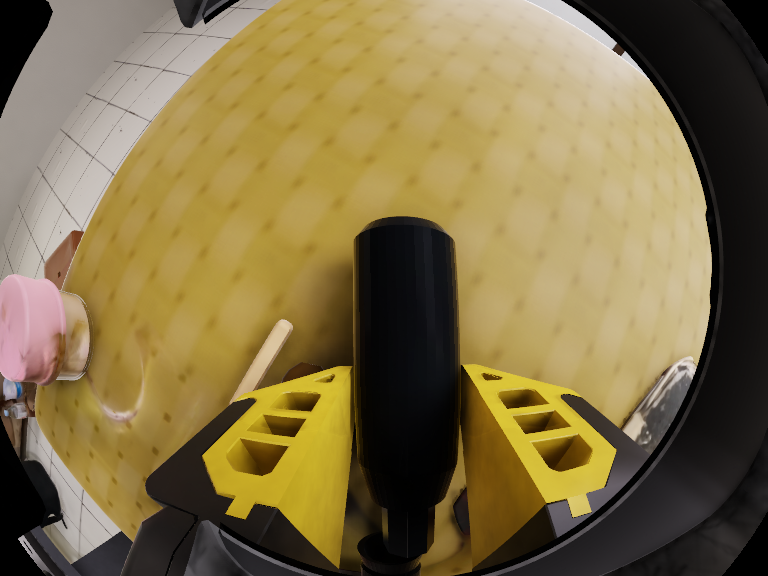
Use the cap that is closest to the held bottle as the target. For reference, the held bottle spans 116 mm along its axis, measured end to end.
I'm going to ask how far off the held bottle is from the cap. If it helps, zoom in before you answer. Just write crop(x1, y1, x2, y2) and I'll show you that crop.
crop(280, 316, 540, 576)
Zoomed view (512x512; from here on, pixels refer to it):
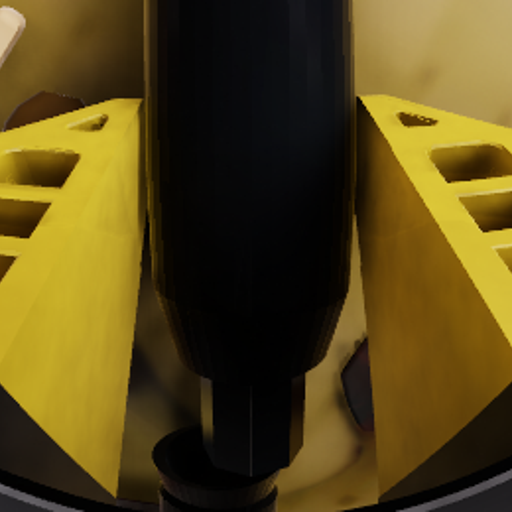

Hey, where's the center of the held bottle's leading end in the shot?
(252, 447)

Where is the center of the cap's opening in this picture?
(219, 454)

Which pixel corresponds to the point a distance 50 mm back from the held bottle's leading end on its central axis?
(254, 217)

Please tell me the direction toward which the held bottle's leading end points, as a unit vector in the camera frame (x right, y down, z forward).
[0.02, 0.99, -0.15]

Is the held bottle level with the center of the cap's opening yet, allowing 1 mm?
No

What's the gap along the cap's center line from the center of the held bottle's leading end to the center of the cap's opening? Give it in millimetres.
4.4 mm

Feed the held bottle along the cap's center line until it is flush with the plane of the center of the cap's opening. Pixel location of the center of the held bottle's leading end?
(252, 463)

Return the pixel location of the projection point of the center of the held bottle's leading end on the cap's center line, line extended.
(219, 438)

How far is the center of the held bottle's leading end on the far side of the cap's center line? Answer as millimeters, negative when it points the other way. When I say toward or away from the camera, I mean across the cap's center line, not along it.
-2.8

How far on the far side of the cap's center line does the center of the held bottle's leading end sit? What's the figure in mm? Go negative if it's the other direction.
-2.8

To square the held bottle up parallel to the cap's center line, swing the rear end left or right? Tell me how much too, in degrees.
Right, 1°

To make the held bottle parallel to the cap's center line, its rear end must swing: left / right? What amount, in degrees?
Right, 1°
